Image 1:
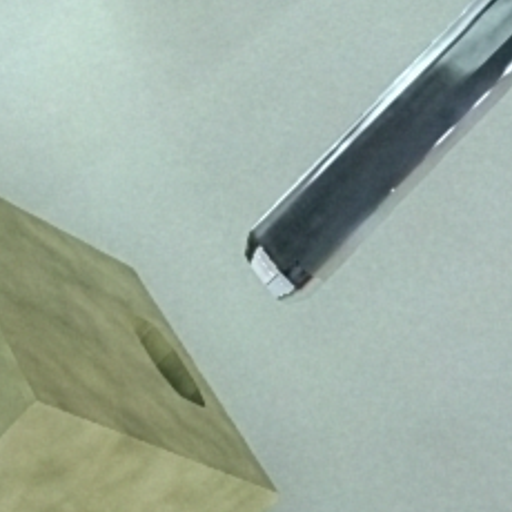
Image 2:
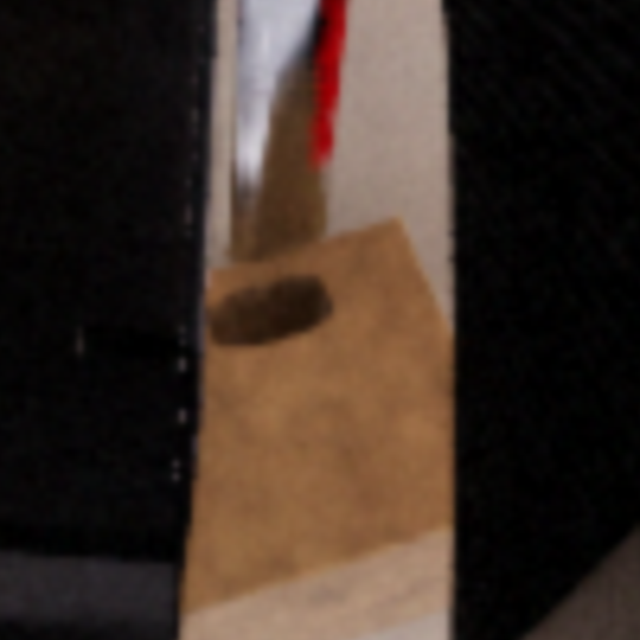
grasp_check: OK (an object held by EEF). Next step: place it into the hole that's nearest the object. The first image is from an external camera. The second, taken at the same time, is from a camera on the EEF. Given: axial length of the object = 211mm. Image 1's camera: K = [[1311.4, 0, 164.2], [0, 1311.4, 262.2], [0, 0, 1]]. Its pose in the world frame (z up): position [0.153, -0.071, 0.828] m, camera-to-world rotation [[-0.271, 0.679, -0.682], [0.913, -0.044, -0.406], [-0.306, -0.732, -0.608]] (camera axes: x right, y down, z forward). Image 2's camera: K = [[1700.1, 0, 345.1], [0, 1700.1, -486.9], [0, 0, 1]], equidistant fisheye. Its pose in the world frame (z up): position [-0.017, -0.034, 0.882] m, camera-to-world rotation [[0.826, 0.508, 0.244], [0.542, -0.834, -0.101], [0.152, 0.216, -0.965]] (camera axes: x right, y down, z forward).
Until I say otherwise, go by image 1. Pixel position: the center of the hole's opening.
x=165, y=358
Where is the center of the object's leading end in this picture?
x=264, y=278
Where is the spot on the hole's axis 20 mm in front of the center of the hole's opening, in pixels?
x=292, y=227
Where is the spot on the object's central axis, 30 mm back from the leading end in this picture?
x=467, y=71
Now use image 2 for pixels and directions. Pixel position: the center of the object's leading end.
x=273, y=245
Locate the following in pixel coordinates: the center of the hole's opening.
x=269, y=312
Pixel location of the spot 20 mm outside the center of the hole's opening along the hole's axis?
x=273, y=235
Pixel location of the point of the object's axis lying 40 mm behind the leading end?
x=290, y=47
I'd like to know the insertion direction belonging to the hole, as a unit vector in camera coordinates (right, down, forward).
[-0.06, 0.77, 0.64]
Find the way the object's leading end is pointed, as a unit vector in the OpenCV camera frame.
[-0.07, 0.76, 0.64]
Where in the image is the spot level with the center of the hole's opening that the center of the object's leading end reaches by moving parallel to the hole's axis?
x=270, y=297
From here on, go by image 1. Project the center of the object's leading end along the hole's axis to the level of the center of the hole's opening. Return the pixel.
x=178, y=367
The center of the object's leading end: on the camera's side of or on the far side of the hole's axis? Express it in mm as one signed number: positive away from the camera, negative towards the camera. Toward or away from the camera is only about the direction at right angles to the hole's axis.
0.9
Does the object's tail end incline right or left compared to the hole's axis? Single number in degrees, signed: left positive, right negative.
0
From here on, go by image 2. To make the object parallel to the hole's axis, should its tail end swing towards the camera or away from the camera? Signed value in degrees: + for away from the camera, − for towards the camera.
0
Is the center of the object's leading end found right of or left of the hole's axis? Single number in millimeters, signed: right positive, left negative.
0.0
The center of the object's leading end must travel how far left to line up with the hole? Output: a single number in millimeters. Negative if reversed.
0.0
